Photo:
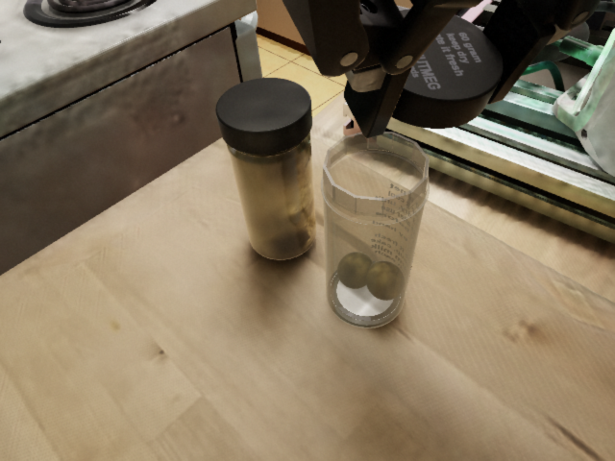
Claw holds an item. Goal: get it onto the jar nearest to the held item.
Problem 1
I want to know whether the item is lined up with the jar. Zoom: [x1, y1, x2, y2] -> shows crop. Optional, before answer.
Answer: [190, 0, 520, 330]
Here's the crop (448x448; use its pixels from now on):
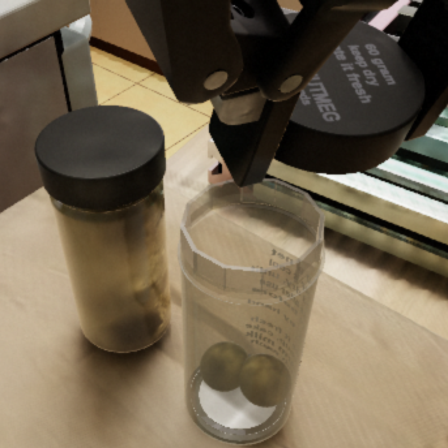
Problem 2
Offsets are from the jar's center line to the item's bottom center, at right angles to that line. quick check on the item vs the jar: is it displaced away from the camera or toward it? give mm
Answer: away from the camera, 14.7 mm
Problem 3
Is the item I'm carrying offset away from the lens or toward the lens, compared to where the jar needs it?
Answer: It's offset away from the lens.
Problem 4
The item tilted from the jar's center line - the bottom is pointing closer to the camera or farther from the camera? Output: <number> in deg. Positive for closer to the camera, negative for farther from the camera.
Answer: -8.7
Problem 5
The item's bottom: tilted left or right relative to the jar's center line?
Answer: left
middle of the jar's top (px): (251, 220)
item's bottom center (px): (316, 108)
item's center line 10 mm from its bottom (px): (327, 79)
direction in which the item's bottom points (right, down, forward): [-0.08, 0.50, 0.86]
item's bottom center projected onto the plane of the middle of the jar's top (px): (303, 194)
